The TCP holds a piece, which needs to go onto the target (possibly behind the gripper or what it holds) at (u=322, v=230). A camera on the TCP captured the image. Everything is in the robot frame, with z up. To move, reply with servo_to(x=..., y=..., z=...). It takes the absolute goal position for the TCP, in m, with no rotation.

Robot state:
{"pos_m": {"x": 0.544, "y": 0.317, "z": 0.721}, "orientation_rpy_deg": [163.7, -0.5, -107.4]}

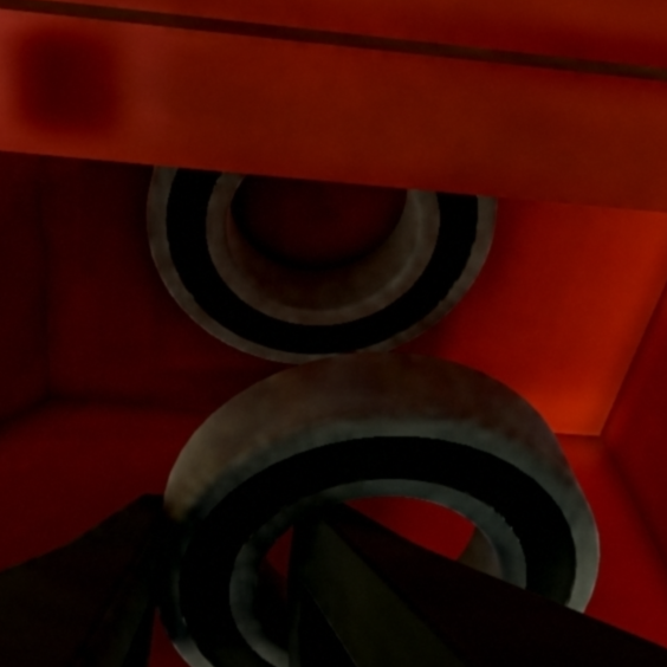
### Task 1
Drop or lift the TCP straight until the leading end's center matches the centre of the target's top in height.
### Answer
servo_to(x=0.544, y=0.317, z=0.683)

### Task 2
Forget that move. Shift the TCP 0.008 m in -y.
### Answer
servo_to(x=0.544, y=0.309, z=0.721)

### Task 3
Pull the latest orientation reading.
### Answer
[163.7, -0.5, -107.4]
